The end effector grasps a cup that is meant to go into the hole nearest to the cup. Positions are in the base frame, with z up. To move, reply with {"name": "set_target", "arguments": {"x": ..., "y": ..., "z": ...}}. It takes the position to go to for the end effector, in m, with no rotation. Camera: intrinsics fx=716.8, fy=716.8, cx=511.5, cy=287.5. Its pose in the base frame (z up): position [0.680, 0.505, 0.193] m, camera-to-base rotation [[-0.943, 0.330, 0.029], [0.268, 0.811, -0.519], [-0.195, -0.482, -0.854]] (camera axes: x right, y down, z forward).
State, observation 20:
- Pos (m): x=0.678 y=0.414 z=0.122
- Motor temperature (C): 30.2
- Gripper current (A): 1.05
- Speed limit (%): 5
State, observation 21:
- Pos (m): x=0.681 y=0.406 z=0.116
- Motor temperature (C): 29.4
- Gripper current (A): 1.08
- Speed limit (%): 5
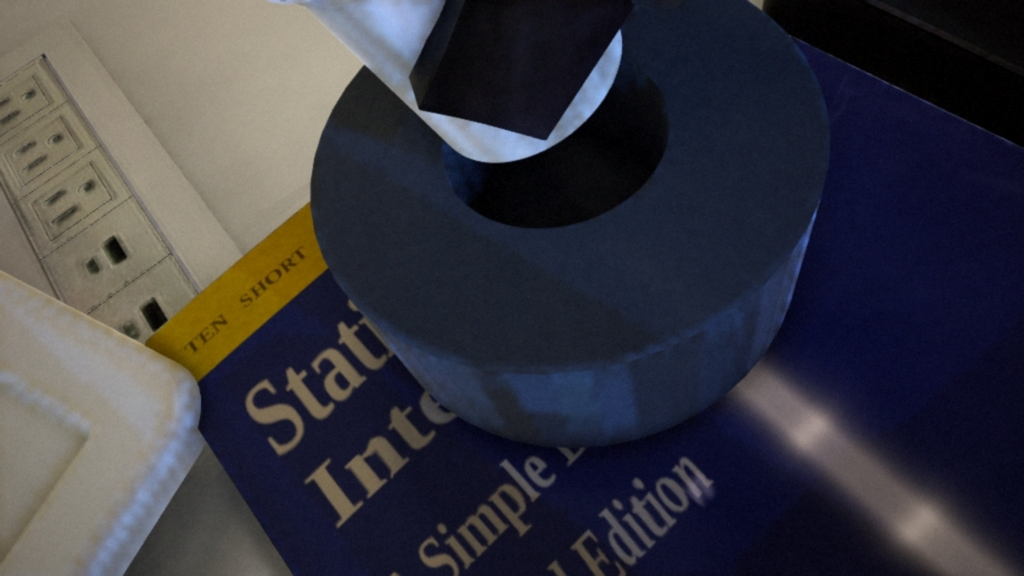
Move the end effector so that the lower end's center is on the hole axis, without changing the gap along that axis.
{"name": "set_target", "arguments": {"x": 0.679, "y": 0.410, "z": 0.116}}

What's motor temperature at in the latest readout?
29.4 C
